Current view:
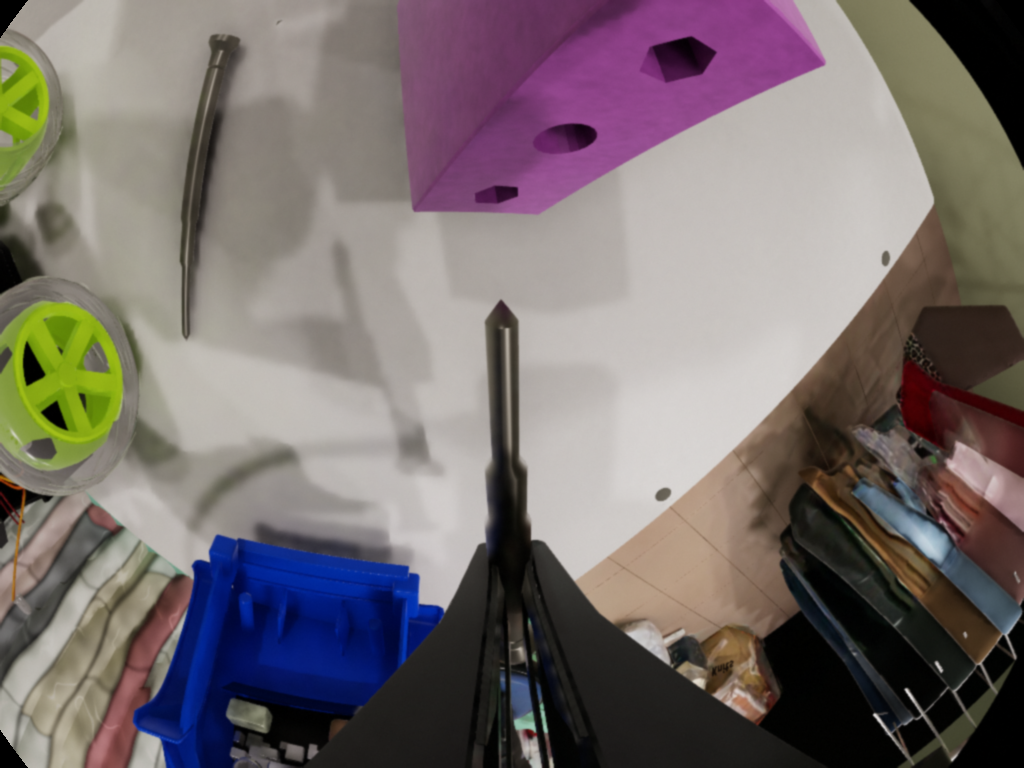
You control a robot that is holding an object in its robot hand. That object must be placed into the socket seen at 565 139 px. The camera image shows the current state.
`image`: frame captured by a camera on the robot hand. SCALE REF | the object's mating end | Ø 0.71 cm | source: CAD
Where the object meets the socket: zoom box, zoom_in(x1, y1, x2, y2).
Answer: zoom_in(380, 110, 860, 590)
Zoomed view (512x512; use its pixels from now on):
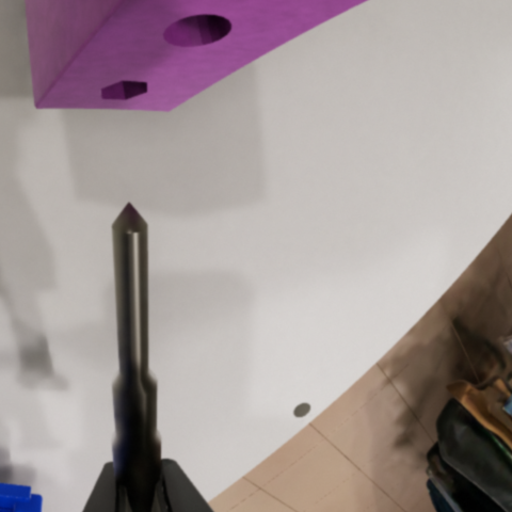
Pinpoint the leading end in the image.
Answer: [129, 201]
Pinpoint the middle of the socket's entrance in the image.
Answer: [197, 31]
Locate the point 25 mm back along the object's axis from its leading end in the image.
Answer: [133, 359]
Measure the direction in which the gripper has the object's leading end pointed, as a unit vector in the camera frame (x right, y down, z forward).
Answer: [-0.01, -0.84, -0.55]
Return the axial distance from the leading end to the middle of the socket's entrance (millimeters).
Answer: 20
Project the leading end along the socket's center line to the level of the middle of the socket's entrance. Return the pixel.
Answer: [106, 51]
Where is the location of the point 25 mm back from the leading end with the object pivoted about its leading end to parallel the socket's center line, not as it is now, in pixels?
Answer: [159, 403]
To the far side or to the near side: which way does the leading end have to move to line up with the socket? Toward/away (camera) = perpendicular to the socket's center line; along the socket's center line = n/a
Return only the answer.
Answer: Near side
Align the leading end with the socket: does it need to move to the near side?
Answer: Yes
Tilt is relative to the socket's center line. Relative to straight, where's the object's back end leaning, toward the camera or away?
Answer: It's leaning away from the camera.
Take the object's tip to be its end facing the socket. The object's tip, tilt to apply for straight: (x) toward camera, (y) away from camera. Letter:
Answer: y
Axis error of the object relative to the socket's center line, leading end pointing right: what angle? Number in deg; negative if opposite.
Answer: 9.5
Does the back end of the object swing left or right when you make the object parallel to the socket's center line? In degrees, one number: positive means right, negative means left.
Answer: 9.5
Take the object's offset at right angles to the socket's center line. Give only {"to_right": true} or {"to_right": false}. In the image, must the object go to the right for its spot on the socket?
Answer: {"to_right": true}
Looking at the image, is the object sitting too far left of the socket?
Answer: Yes
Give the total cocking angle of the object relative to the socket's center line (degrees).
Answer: 30.3
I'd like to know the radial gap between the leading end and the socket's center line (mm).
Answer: 12
